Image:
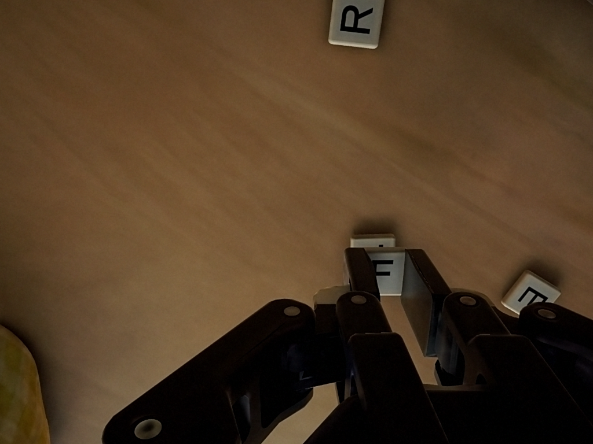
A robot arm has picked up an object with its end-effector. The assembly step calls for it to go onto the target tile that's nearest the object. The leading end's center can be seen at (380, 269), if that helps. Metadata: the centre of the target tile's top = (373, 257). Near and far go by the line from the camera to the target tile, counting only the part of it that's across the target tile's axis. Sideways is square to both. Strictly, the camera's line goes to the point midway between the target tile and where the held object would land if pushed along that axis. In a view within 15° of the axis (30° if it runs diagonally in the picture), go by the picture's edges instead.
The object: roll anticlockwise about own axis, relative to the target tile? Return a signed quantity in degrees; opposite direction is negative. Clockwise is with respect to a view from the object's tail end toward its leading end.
-1
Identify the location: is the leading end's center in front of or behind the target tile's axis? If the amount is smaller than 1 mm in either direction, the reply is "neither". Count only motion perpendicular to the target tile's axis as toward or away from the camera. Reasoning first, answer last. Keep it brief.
Leading end at (380, 269), target tile at (373, 257)
Gap along the axis ≈ 23.4 mm
Pushed straight on, it lands at (370, 248)
Its miss has a component of 9.6 px toward the viewer
Scale that way ≈ 2.2 px/mm
Offset = 9.6 / 2.2 = 4.4 mm
So: In front
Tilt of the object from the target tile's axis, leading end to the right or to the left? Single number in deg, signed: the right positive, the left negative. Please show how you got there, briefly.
Leading end at (380, 269)
10 mm back along its center line: (385, 281)
If it were straight, that would be at (385, 279)
The difference has a component of 0.9 px to the left
At about 2.85 px/mm, that's 0.9 / 2.85 = 0.3 mm
Its tail end leans asin(0.3 / 10) = 2° that way, so its leading end points to the right
So: 2
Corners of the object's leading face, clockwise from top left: (356, 246), (407, 245), (403, 291), (354, 291)
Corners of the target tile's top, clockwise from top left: (351, 237), (396, 235), (394, 277), (351, 278)
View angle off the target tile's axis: 23 degrees
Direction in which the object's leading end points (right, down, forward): [0.00, -0.35, 0.94]
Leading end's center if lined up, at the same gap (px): (383, 279)
